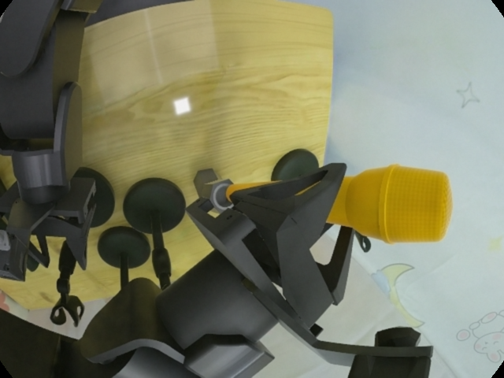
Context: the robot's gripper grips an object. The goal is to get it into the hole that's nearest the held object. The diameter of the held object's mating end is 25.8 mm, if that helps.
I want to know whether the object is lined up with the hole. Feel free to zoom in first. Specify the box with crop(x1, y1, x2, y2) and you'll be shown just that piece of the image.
crop(180, 130, 280, 230)
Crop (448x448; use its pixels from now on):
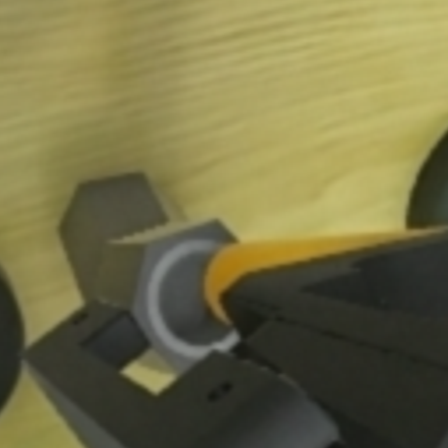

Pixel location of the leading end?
(239, 283)

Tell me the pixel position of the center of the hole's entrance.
(202, 298)

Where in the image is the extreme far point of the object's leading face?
(274, 286)

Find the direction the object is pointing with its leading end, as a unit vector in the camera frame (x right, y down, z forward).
[-0.53, -0.02, 0.85]

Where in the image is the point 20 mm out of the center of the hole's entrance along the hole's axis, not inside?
(232, 301)

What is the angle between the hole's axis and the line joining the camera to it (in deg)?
25 deg

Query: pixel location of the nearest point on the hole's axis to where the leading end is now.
(218, 300)

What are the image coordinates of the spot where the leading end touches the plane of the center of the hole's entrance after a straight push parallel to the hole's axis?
(223, 282)

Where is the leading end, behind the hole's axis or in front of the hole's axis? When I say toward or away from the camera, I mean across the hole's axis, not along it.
Behind

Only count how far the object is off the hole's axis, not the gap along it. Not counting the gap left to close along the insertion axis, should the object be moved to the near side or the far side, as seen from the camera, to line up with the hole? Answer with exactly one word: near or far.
near

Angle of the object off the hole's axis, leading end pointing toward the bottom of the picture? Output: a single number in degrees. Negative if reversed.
0
